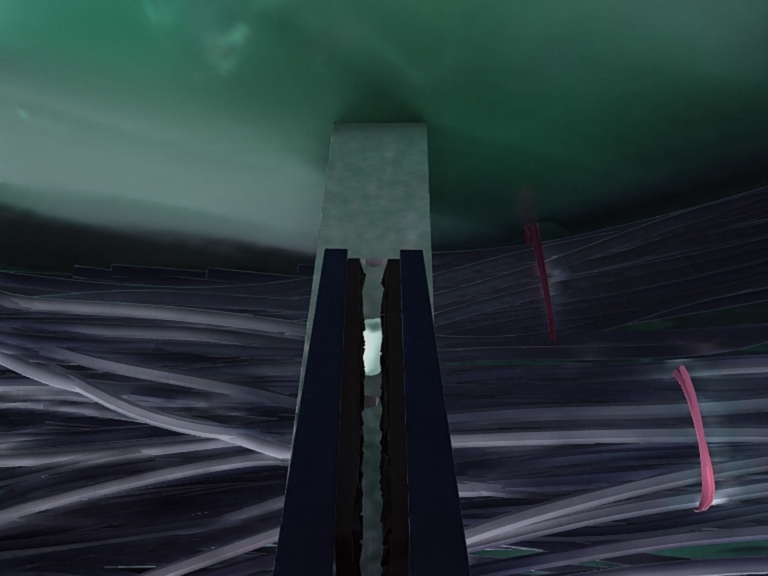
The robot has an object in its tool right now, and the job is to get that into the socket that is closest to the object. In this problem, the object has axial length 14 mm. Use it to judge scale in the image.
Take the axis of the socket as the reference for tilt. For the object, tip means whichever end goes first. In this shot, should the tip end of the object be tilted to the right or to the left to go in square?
It should be tilted to the right.
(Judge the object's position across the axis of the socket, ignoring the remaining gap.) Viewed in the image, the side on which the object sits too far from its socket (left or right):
Right
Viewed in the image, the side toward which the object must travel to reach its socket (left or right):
Left
